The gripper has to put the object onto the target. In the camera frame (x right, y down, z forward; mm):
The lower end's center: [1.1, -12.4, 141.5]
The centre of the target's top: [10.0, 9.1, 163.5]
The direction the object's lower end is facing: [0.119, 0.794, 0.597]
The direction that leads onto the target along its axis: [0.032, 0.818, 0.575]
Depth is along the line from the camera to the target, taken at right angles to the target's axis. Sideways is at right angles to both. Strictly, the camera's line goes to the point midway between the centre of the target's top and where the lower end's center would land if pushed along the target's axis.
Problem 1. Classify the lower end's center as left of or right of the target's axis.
left
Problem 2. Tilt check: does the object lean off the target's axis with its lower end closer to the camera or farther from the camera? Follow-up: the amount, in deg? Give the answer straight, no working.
2° farther
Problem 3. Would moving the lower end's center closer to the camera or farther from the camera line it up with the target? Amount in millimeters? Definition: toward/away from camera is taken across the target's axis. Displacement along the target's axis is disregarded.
5.8 mm farther
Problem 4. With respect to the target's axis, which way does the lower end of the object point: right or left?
right
